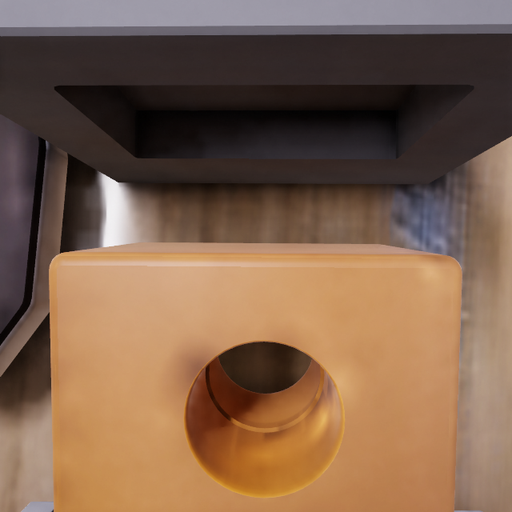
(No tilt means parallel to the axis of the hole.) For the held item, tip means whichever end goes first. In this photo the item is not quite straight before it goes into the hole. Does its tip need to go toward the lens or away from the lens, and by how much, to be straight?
Away from the lens, 6°
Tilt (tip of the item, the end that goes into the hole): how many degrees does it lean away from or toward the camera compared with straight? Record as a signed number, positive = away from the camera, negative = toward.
-6°
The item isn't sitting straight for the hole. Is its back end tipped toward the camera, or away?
Away
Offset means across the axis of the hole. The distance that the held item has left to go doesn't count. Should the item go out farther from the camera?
Yes
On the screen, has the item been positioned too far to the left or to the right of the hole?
It has been positioned too far to the left.
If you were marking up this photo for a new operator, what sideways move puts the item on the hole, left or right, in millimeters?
Right, 0.9 mm
